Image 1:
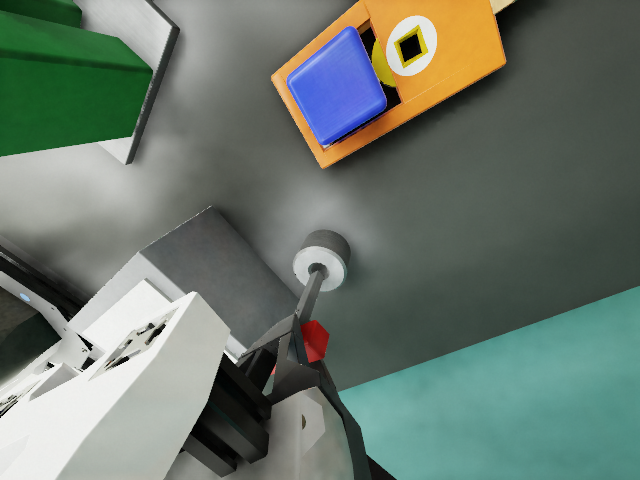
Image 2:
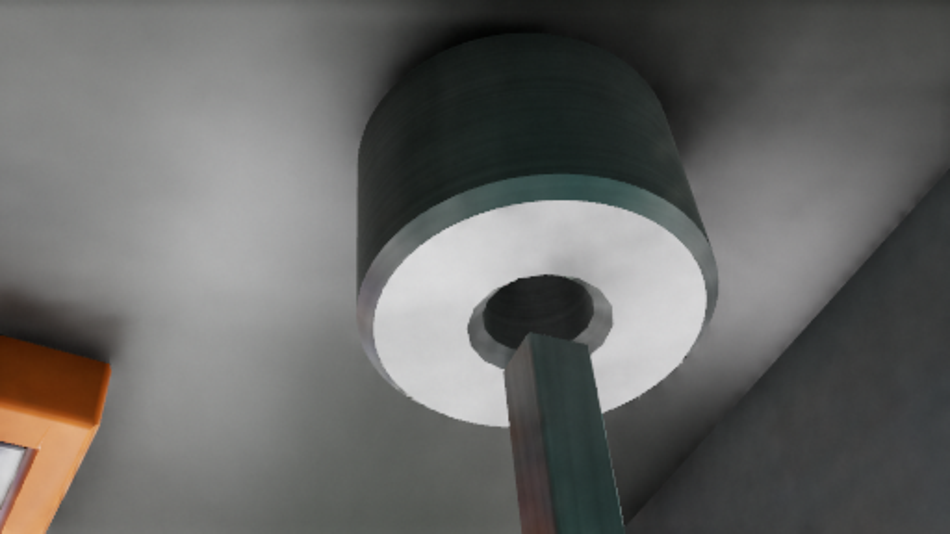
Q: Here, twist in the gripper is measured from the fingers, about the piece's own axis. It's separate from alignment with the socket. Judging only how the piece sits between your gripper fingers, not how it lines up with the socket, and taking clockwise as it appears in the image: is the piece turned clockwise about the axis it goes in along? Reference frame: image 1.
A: No
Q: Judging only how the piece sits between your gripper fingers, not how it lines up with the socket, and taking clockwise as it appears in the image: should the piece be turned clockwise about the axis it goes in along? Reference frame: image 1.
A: Yes
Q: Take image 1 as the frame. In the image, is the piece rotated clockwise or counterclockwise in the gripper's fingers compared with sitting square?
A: counterclockwise
